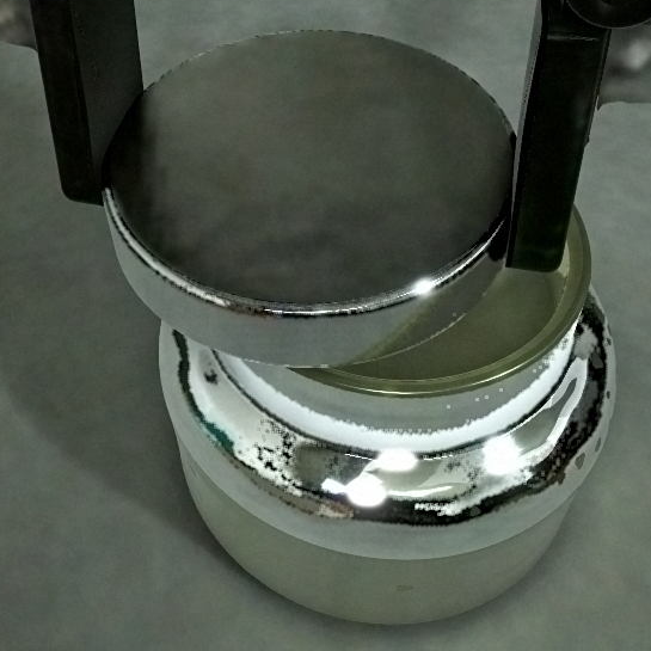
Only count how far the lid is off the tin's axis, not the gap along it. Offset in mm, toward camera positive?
-3.4 mm
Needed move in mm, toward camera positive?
3.4 mm
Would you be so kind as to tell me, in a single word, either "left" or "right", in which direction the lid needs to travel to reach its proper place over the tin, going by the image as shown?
right
